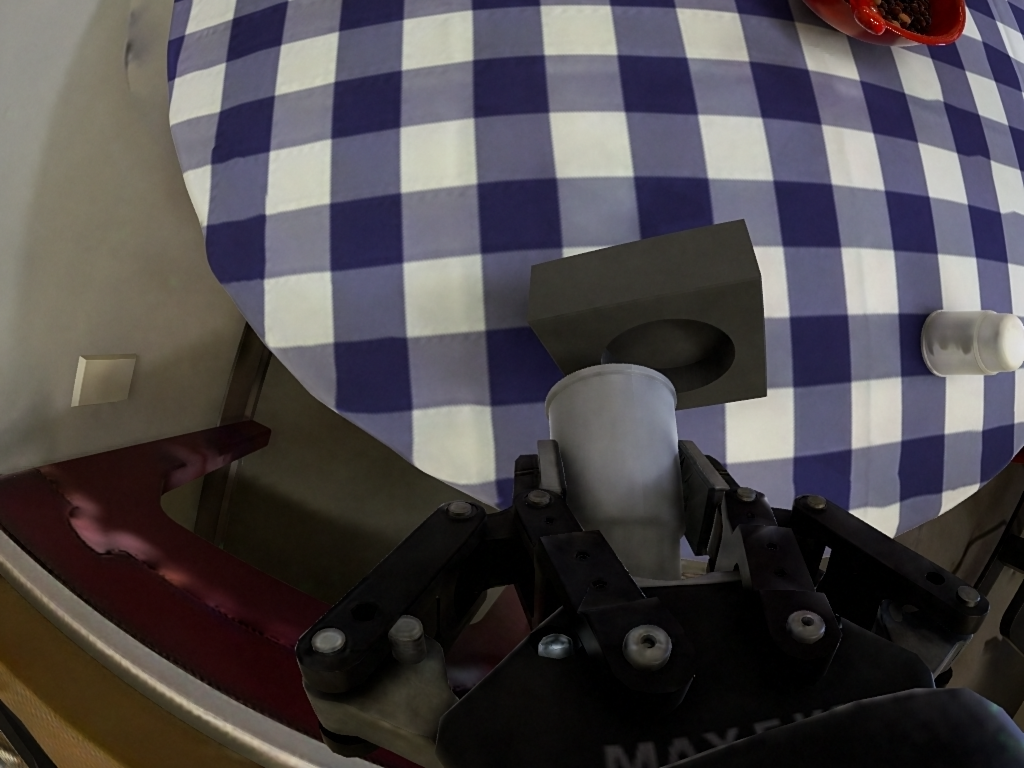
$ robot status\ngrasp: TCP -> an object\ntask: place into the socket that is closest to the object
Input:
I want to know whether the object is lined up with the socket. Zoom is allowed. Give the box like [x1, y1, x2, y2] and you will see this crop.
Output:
[370, 260, 840, 730]
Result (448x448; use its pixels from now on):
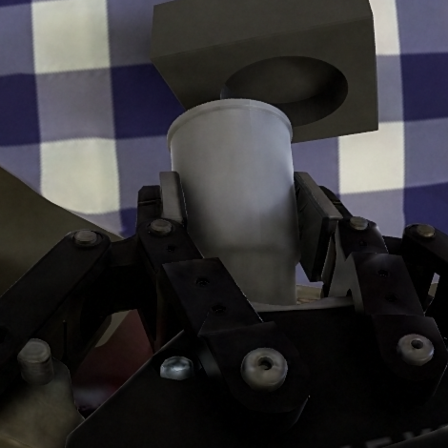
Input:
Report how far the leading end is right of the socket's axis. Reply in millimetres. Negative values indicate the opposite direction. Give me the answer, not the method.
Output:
-21.1
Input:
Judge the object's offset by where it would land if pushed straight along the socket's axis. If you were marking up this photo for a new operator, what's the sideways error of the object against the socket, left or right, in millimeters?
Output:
Left, 21.1 mm
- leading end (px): (229, 136)
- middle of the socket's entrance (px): (284, 96)
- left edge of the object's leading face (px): (167, 143)
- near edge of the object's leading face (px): (223, 98)
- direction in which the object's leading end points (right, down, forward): [0.03, -0.82, 0.58]
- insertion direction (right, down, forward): [0.08, -0.86, 0.51]
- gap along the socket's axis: 16.1 mm
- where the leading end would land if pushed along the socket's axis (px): (228, 98)
